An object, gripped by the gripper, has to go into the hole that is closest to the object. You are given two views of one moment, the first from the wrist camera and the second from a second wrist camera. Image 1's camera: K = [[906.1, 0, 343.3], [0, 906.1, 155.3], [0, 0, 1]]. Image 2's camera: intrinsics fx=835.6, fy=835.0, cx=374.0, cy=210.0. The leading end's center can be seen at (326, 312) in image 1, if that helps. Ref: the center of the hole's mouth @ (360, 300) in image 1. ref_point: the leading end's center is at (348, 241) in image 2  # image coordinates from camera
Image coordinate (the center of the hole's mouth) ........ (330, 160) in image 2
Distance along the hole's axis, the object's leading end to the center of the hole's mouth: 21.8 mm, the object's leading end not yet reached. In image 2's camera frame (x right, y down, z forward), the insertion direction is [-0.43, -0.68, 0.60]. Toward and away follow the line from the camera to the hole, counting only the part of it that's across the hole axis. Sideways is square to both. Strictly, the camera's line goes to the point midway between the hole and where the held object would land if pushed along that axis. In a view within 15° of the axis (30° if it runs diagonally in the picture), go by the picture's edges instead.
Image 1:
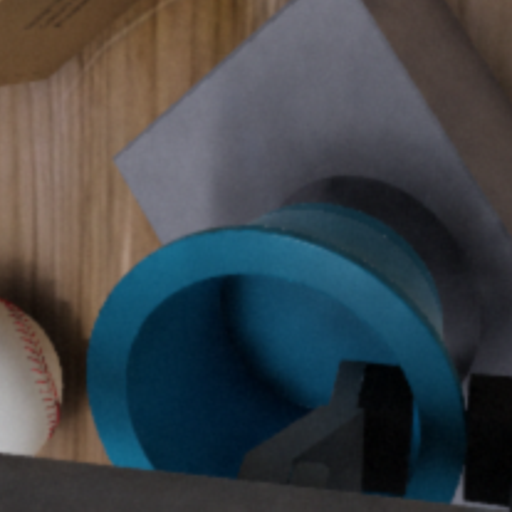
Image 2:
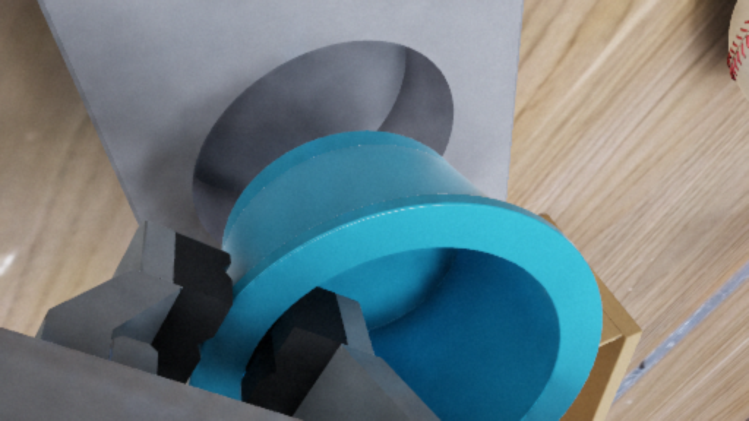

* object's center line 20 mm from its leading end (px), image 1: (301, 355)
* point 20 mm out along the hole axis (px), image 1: (319, 327)
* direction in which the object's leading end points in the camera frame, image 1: [0.25, -0.30, 0.92]
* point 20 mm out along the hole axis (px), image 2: (366, 219)
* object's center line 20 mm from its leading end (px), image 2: (372, 300)
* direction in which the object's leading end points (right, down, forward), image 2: [-0.26, -0.55, 0.79]
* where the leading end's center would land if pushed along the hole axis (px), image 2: (310, 175)
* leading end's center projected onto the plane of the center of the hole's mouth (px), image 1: (370, 283)
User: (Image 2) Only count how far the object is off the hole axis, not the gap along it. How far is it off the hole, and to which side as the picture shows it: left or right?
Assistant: 5.7 mm to the left
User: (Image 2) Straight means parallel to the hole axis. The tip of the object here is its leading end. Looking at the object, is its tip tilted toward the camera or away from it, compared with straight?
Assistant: away
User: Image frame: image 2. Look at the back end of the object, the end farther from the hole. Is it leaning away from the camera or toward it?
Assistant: Toward it
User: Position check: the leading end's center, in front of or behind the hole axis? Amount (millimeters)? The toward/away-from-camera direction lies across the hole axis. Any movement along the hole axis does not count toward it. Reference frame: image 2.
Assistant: 0.9 mm behind
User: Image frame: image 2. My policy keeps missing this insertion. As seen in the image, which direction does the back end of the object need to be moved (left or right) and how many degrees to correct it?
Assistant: Right, 5 degrees
